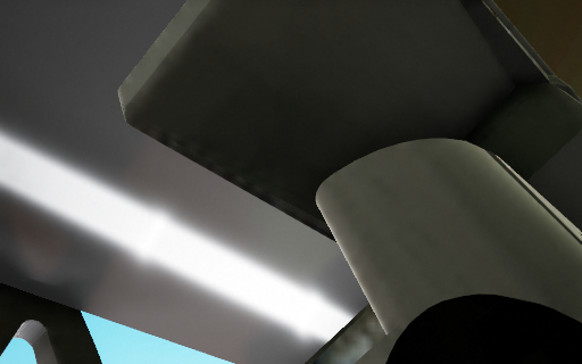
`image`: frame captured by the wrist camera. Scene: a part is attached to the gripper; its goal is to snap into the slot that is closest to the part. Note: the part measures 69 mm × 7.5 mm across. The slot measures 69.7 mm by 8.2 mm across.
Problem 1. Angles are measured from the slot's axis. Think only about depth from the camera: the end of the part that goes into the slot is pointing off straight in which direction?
Toward the camera
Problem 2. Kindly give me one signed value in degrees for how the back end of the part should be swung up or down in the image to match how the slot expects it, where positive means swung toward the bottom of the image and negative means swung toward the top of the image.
+2°
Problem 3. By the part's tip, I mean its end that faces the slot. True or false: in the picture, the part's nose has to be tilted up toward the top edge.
True
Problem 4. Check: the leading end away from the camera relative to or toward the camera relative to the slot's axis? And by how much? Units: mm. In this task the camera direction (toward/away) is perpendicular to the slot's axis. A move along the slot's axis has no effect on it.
toward, 0.2 mm
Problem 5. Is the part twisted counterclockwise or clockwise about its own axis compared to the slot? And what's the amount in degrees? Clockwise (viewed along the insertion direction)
clockwise, 1 degree
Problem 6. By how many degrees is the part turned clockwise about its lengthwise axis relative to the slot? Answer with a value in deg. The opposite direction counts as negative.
+1
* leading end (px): (367, 291)
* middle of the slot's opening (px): (367, 291)
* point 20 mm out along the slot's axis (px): (317, 268)
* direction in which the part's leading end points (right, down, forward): [0.70, 0.43, 0.56]
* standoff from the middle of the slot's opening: 0.3 mm
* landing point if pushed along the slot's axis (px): (368, 291)
